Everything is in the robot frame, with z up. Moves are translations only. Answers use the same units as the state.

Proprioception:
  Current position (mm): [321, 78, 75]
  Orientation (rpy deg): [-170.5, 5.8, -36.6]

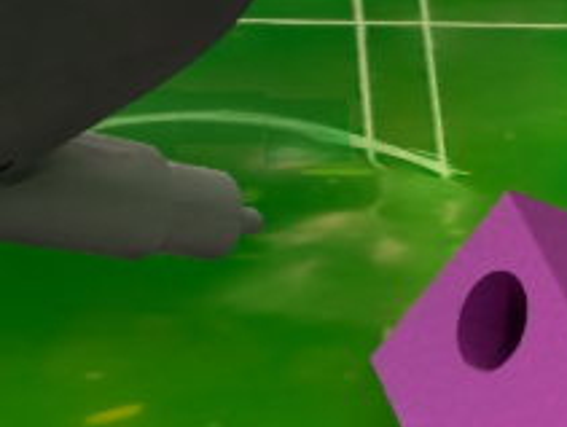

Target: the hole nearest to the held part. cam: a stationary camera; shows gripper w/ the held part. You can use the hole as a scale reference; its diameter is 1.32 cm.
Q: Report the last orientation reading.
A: [-170.5, 5.8, -36.6]
